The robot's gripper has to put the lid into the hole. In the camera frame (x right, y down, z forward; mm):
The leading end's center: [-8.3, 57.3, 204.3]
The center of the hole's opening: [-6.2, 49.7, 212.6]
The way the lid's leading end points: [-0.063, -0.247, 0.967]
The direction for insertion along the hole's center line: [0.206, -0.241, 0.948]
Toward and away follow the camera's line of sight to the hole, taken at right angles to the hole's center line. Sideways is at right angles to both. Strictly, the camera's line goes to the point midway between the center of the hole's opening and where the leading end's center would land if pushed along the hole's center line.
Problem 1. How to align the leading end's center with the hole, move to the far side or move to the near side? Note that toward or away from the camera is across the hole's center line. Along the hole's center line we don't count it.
Near side

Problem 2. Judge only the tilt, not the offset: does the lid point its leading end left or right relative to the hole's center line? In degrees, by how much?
14° left

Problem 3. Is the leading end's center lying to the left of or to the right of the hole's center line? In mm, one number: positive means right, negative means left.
2.2
